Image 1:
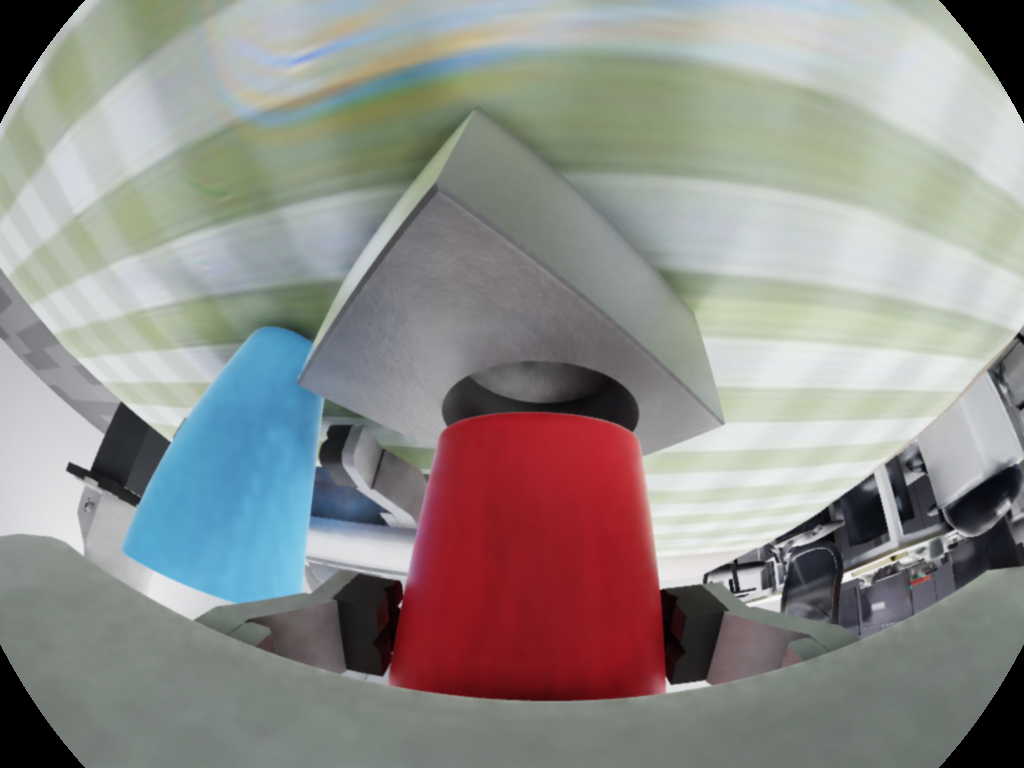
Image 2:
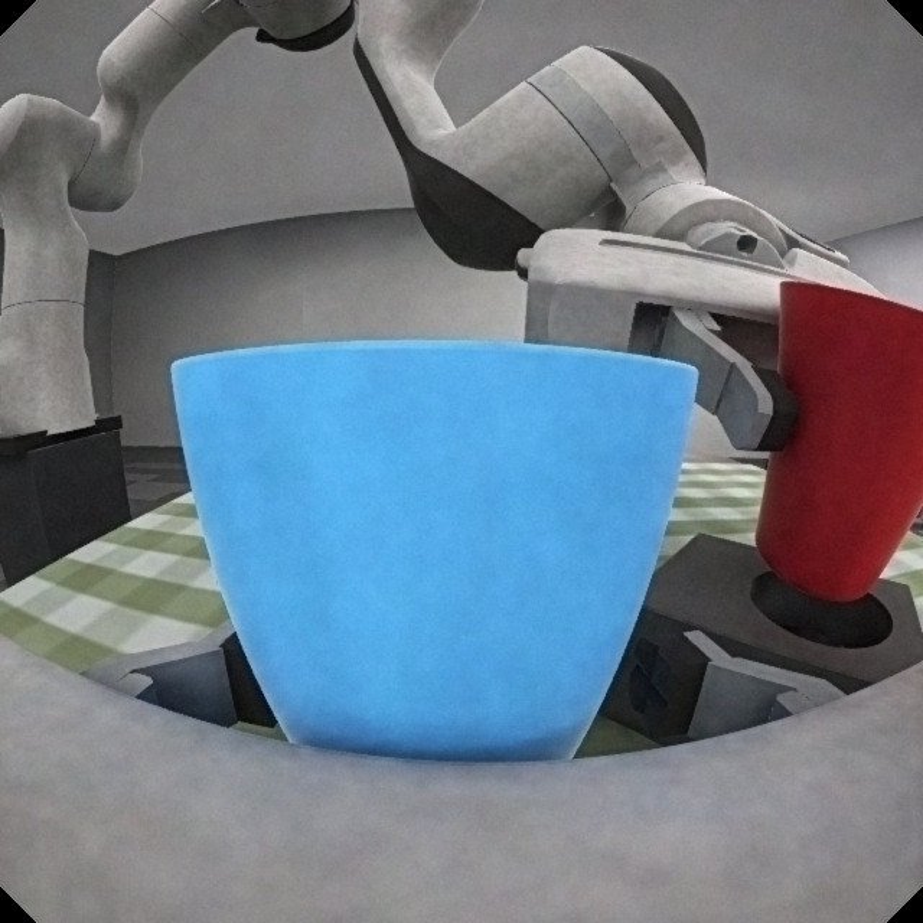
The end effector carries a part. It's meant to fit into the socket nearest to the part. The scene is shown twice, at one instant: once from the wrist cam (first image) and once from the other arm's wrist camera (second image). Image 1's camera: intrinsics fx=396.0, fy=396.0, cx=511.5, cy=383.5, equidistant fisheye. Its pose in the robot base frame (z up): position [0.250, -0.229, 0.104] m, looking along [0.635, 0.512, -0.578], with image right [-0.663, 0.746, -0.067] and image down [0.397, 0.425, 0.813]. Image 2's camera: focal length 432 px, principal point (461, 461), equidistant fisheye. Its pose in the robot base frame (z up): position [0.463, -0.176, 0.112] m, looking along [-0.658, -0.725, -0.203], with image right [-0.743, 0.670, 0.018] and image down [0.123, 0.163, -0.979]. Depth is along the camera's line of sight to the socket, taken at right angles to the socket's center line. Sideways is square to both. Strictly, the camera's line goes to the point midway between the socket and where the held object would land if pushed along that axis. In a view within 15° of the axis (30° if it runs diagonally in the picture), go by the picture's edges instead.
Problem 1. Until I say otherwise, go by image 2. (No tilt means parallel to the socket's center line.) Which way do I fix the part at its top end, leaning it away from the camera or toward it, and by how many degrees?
Away from the camera, 9°

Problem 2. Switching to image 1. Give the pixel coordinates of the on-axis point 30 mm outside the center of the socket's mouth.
(535, 529)

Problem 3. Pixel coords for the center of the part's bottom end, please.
(539, 441)

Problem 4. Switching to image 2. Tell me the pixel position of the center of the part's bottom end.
(813, 558)

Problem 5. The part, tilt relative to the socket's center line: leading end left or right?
left

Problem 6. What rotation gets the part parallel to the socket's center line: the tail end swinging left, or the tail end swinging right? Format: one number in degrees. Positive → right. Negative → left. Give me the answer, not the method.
-9

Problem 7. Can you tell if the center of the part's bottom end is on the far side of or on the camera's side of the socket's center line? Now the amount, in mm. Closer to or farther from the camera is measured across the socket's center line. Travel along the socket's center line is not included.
7.2 mm to the far side

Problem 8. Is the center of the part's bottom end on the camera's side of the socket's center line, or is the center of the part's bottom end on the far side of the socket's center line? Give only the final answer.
far side

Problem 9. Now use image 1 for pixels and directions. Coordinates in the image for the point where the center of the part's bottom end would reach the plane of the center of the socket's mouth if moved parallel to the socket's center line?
(540, 402)

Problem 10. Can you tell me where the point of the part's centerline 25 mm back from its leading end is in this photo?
(535, 547)

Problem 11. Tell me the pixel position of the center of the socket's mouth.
(540, 423)

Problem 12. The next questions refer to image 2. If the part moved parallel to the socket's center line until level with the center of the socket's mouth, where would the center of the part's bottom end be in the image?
(805, 588)

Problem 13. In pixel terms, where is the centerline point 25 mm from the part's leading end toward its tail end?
(840, 491)

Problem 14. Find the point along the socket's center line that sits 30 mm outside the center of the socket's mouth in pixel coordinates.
(847, 513)

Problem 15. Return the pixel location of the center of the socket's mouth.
(822, 603)
